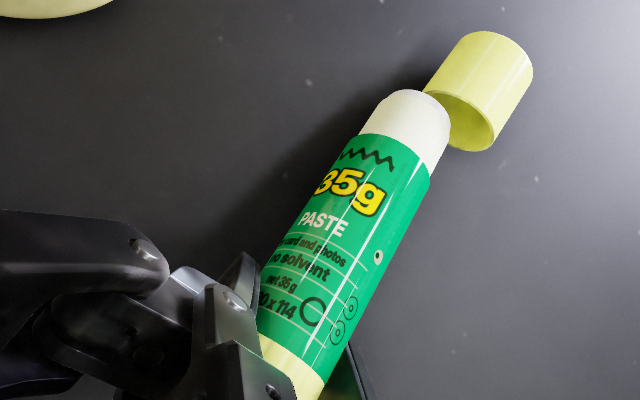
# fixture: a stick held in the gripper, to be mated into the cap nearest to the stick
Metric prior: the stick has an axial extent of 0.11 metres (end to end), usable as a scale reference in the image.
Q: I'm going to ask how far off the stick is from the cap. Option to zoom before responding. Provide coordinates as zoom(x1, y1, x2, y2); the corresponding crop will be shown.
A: zoom(170, 10, 550, 390)
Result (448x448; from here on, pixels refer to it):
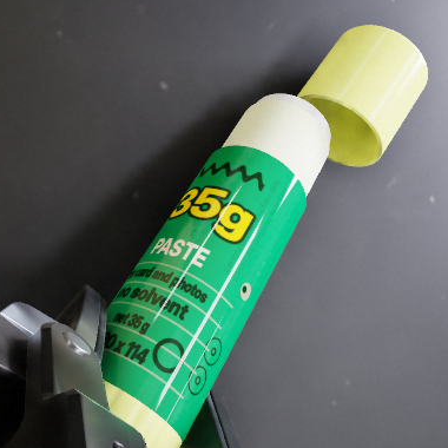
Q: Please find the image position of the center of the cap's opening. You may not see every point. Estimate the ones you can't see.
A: (333, 132)
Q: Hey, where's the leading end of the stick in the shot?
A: (290, 126)
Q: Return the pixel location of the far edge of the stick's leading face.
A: (276, 150)
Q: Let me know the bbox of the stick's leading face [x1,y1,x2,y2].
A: [252, 92, 331, 158]
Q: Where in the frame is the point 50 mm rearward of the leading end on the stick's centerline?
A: (214, 254)
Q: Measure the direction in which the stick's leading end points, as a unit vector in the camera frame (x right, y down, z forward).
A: [0.48, -0.73, 0.48]
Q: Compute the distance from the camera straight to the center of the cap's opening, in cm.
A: 17.8 cm
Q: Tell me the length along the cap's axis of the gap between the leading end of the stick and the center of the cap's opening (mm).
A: 6.0 mm
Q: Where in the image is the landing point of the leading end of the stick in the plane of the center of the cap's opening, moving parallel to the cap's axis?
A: (301, 112)
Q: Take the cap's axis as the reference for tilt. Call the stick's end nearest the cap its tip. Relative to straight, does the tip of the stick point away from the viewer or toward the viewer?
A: away
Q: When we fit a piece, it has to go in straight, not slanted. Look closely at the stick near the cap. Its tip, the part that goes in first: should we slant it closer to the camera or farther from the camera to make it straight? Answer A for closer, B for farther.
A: A
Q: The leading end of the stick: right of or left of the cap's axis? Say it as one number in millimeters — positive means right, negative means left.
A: -11.4
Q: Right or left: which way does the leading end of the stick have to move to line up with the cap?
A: right
